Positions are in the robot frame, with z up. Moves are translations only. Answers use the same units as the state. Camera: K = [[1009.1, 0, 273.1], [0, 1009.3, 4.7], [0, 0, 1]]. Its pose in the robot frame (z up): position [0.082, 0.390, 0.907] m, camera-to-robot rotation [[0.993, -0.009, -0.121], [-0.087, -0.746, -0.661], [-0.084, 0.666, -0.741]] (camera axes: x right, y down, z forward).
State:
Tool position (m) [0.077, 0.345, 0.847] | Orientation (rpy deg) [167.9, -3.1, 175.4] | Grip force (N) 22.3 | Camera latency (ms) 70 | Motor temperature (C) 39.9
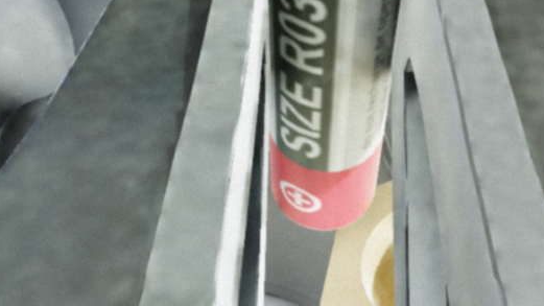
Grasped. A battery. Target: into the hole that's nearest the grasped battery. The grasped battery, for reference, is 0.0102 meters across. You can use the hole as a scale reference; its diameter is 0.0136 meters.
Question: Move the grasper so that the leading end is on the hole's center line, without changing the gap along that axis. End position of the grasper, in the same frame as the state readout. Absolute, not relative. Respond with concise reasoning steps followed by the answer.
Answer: Now at [0.077, 0.345, 0.847]
Move by [0.009, 0.000, 0.005]
x: 0.077 + 0.009 = 0.086
y: 0.345 + 0.000 = 0.345
z: 0.847 + 0.005 = 0.852
Answer: [0.086, 0.345, 0.852]
